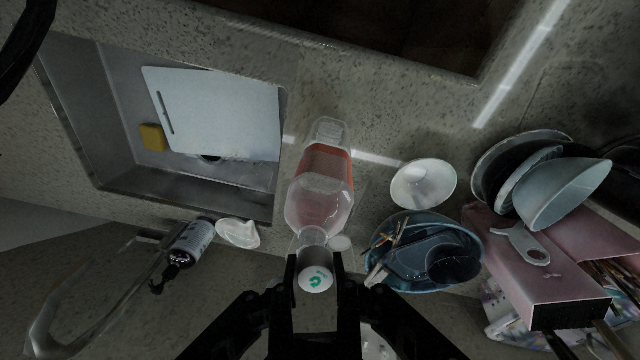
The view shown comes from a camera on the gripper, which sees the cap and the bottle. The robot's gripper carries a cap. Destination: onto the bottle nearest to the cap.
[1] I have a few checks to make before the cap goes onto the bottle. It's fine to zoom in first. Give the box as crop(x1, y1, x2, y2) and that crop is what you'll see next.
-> crop(270, 220, 370, 320)
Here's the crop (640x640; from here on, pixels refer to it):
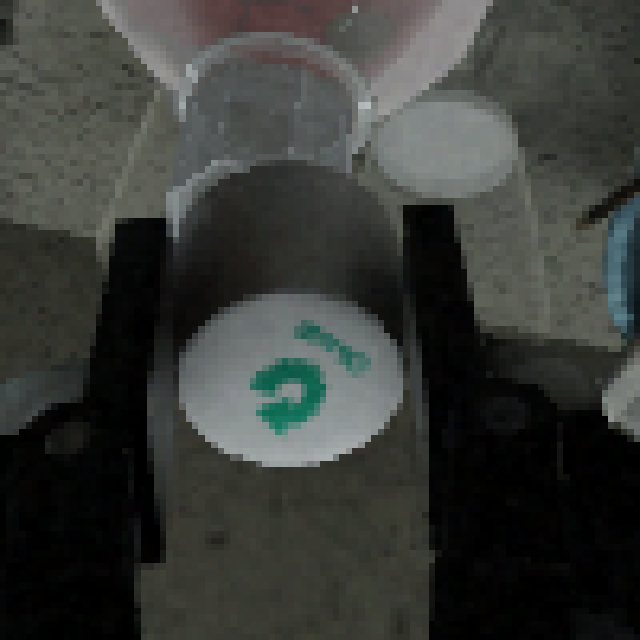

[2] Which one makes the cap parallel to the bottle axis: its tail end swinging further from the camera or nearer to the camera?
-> Further

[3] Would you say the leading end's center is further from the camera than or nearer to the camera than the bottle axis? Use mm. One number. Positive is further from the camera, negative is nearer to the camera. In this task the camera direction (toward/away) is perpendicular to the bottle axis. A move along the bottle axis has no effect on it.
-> -1.2

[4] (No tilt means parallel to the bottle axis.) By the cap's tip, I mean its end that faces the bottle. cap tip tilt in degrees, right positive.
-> -6

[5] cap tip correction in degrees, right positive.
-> 6

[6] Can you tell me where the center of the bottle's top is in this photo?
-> [255, 222]

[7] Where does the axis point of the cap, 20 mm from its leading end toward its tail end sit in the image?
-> [287, 362]

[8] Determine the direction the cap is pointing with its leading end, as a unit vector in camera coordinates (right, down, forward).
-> [-0.03, -0.34, 0.94]

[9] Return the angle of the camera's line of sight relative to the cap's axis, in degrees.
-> 41°

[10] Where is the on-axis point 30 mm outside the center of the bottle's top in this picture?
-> [224, 418]

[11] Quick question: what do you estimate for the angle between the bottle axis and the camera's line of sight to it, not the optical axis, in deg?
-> 54°

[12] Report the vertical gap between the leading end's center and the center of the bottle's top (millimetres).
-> 5.5 mm

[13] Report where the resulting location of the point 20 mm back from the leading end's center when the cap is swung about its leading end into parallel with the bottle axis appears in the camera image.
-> [269, 386]

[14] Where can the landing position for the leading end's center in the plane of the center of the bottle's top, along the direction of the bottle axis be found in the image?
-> [290, 222]
